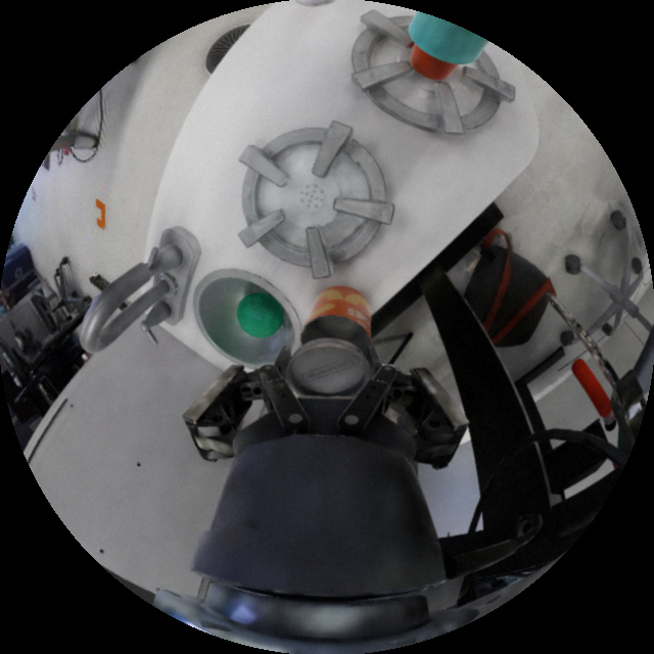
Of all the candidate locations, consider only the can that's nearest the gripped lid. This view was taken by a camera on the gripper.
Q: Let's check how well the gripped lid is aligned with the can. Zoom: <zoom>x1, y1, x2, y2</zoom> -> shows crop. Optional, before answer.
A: <zoom>270, 290, 410, 430</zoom>
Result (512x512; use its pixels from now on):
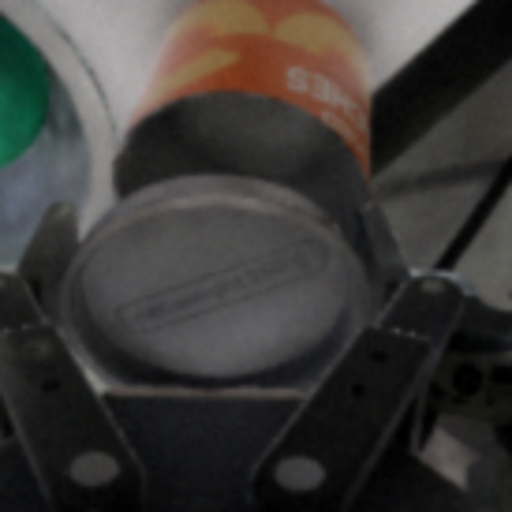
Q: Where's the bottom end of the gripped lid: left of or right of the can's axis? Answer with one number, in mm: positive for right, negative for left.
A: -1.0
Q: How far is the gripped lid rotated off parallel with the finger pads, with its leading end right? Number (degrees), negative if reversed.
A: -1
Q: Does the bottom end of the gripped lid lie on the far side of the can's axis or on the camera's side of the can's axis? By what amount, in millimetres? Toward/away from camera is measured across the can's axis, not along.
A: Camera's side, 3.5 mm
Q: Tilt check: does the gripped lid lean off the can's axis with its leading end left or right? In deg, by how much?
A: Left, 8°
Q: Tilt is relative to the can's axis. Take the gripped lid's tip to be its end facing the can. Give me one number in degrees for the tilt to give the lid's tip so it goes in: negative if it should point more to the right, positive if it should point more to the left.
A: -8°
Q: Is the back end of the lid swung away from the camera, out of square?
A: No
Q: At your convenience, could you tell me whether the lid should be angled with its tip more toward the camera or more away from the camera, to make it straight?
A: Toward
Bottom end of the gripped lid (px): (215, 287)
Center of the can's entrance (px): (238, 198)
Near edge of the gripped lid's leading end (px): (236, 175)
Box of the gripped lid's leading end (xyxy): [75, 174, 354, 377]
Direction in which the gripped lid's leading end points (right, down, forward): [0.01, -0.55, 0.84]
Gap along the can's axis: 33.6 mm
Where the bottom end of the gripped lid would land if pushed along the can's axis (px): (236, 187)
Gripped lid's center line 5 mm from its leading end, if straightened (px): (211, 304)
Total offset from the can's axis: 3.6 mm
